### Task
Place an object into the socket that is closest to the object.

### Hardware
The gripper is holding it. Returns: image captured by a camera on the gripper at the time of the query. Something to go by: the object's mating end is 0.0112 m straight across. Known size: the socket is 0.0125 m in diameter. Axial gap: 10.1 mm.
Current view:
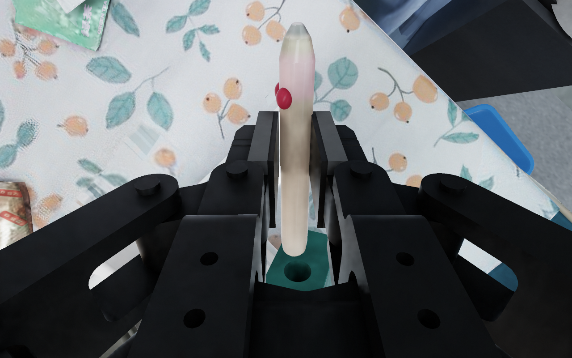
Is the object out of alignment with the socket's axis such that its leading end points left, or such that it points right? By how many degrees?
right, 1°
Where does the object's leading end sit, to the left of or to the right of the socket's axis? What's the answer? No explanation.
left
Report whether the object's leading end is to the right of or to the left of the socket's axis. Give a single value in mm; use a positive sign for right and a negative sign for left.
-1.8
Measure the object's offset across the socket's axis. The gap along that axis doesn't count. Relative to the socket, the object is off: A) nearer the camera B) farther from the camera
B
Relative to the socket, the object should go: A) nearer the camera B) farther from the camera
A
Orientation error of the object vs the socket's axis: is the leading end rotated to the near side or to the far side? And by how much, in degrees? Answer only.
0°
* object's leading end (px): (294, 252)
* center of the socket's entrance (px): (297, 270)
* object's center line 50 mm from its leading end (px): (295, 152)
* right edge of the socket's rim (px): (311, 271)
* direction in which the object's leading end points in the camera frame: [0.00, 0.84, 0.54]
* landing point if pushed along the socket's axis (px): (293, 268)
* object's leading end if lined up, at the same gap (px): (298, 255)
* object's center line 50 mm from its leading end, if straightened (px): (297, 152)
